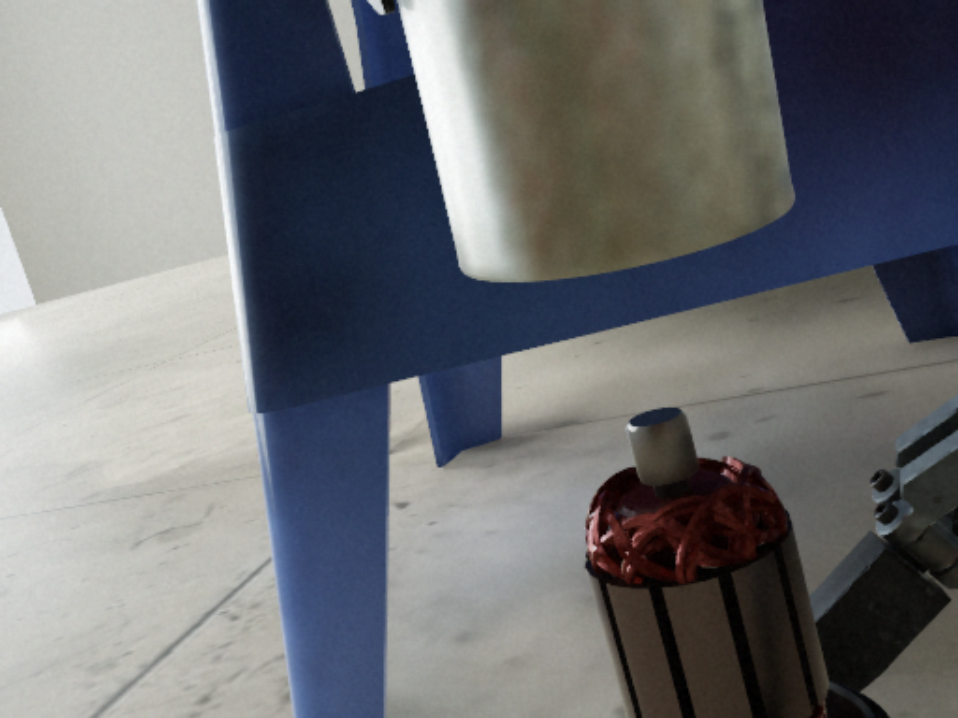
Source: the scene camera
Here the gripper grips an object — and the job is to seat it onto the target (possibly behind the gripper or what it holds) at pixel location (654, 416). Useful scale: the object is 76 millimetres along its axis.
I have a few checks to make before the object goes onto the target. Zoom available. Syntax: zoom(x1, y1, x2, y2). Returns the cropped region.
zoom(330, 0, 860, 530)
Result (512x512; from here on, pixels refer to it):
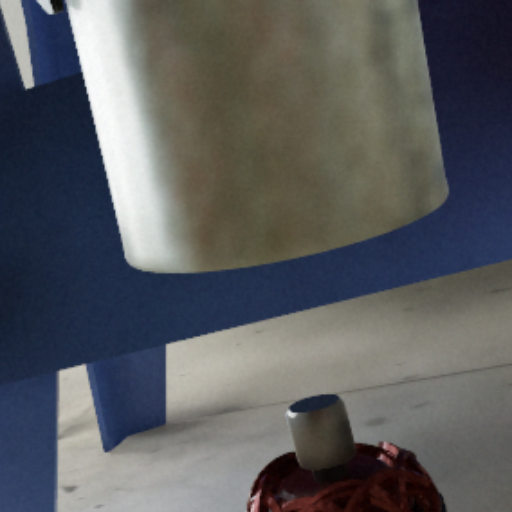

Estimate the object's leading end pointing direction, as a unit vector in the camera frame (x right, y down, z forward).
[0.23, 0.93, 0.28]

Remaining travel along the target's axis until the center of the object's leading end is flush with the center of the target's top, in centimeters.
3.57 cm

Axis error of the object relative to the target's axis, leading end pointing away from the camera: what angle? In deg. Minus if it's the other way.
4

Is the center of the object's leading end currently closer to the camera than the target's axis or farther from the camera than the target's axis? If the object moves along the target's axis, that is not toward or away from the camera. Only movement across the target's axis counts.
Closer

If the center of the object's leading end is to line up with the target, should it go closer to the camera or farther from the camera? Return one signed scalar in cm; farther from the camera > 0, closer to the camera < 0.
0.43

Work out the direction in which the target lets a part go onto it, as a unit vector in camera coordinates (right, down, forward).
[0.27, 0.94, 0.20]

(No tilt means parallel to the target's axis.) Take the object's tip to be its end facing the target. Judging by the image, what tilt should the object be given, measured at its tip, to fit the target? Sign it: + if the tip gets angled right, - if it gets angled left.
3°

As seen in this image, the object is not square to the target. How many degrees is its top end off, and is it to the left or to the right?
3 degrees, to the right

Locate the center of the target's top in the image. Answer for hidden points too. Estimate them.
(313, 403)

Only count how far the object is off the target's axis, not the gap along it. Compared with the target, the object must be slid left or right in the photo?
Left

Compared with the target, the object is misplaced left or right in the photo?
Right

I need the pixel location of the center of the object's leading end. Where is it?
(283, 223)

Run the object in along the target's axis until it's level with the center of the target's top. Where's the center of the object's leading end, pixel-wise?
(329, 406)

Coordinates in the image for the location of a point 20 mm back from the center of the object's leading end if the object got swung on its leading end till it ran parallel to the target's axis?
(255, 115)

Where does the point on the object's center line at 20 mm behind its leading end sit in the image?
(261, 114)

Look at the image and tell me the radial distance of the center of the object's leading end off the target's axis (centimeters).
0.51

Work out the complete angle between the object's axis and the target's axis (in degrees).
5
